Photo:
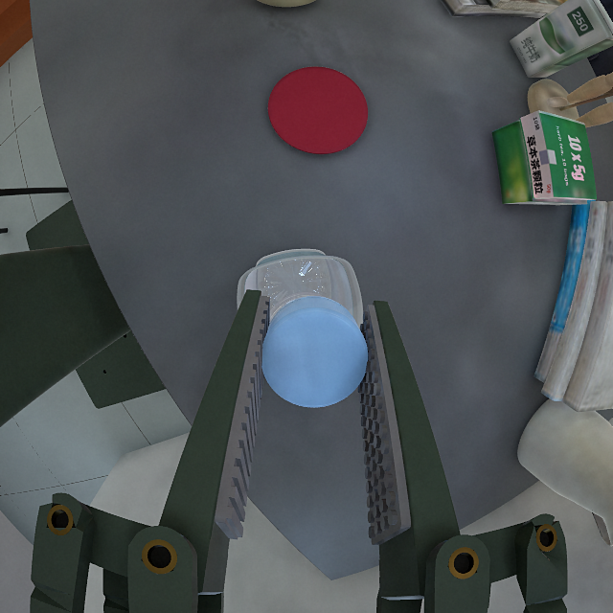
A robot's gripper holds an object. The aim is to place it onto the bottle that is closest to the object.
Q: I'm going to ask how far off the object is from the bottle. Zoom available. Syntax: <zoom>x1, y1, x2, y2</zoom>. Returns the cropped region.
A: <zoom>210, 260, 410, 460</zoom>
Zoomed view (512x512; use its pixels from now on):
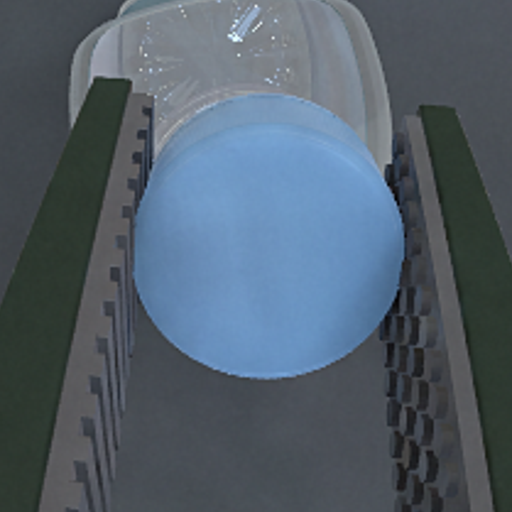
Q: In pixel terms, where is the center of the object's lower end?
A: [264, 209]
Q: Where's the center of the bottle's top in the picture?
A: [244, 190]
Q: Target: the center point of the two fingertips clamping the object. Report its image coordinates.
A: [267, 177]
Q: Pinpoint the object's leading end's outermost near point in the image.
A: [236, 95]
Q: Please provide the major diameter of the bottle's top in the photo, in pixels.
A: 214 px
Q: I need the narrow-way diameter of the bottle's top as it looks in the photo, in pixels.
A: 200 px
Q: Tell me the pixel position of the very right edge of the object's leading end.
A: [379, 182]
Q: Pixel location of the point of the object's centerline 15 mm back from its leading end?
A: [267, 250]
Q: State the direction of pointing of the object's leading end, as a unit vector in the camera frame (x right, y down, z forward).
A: [-0.01, -0.20, 0.98]
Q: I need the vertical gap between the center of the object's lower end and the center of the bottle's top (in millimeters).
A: 19.5 mm
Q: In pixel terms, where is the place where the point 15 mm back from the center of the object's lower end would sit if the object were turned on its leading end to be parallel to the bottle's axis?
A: [275, 251]
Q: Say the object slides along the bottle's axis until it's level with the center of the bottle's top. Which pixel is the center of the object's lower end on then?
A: [252, 169]
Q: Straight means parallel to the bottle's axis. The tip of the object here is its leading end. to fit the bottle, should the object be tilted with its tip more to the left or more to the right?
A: left
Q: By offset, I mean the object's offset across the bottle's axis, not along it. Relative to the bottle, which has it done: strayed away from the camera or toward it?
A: toward
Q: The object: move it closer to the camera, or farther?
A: Farther
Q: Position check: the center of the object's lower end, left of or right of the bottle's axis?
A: Right
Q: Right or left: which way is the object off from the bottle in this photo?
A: It's off to the right.
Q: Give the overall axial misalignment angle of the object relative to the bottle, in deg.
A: 4°
